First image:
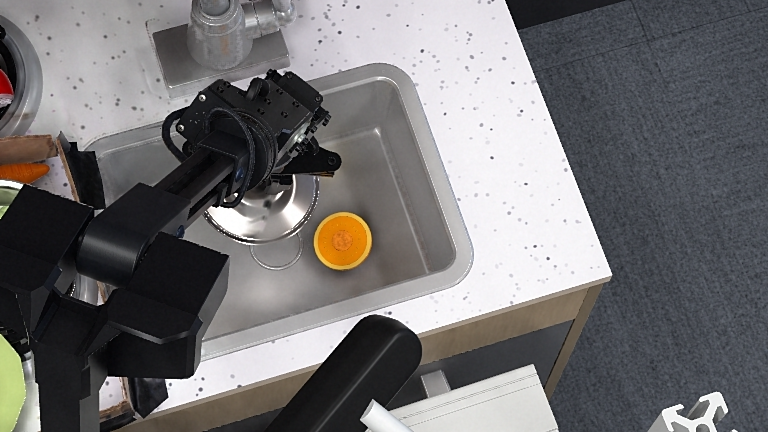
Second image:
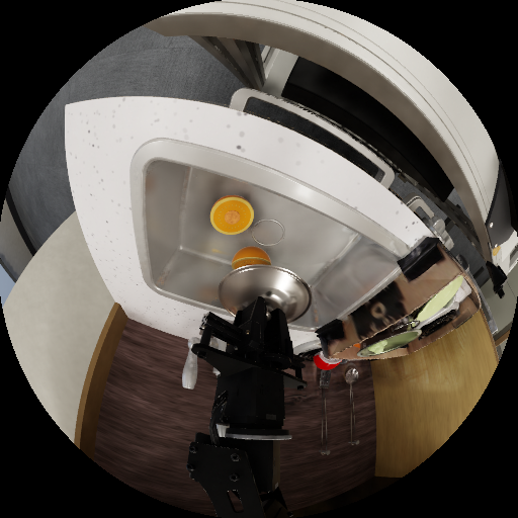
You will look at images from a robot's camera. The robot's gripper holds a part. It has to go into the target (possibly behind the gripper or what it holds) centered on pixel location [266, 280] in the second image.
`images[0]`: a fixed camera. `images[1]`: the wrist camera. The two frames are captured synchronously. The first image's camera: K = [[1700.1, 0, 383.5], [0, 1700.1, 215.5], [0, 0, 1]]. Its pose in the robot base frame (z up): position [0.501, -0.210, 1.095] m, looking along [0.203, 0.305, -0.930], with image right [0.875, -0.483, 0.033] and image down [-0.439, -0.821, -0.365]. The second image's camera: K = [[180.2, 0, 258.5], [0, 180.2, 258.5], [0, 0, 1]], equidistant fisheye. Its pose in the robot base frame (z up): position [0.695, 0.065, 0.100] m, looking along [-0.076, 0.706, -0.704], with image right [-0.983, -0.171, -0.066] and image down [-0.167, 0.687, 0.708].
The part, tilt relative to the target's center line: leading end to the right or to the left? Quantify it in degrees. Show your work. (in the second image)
Leading end at (264, 299)
10 mm back along its center line: (263, 307)
If it were straight, that would be at (263, 308)
The difference has a component of 0.5 px to the left
At about 1.11 px/mm, that's 0.5 / 1.11 = 0.5 mm
Its tail end leans asin(0.5 / 10) = 3° that way, so its leading end points to the right
=> 3 degrees right
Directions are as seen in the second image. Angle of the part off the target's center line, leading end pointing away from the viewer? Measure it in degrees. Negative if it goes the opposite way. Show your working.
Leading end at (264, 299)
10 mm back along its center line: (263, 307)
If it were straight, that would be at (263, 308)
The difference has a component of 0.7 px toward the viewer
At about 0.54 px/mm, that's 0.7 / 0.54 = 1.3 mm
Its tail end leans asin(1.3 / 10) = 7° that way, so its leading end points away from the viewer
=> +7
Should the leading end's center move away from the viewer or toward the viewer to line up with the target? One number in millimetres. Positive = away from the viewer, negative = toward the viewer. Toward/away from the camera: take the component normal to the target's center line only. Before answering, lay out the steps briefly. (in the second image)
The second image: leading end at (264, 299), target at (266, 280)
The first image: leading end at (256, 184), target at (273, 210)
Let g be the gap along the axis, d the offset away from the second image's camera, and s the offset to the right in the second image
s ≈ -0.5 mm
In the second image it looks 17.8 mm out along the axis: 0.79 g + 0.62 d = 17.8
In the first image it looks -10.5 mm across the axis (right is positive): -0.55 d - 0.84 s = -10.5
Solving: g = 6.9 mm, d = 19.9 mm
=> -19.9
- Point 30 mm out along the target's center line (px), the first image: (272, 194)
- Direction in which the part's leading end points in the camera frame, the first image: [-0.15, 0.29, 0.94]
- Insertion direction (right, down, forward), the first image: [-0.03, 0.37, 0.93]
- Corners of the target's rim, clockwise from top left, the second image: (143, 155), (406, 261), (317, 330), (152, 288)
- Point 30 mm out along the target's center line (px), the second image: (264, 310)
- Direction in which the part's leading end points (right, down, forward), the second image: [0.11, -0.60, 0.79]
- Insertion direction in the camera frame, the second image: [0.07, -0.71, 0.70]
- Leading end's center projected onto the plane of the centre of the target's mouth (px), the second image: (264, 293)
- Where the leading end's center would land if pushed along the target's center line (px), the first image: (256, 188)
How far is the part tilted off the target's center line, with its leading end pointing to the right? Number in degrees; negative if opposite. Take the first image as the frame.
-7
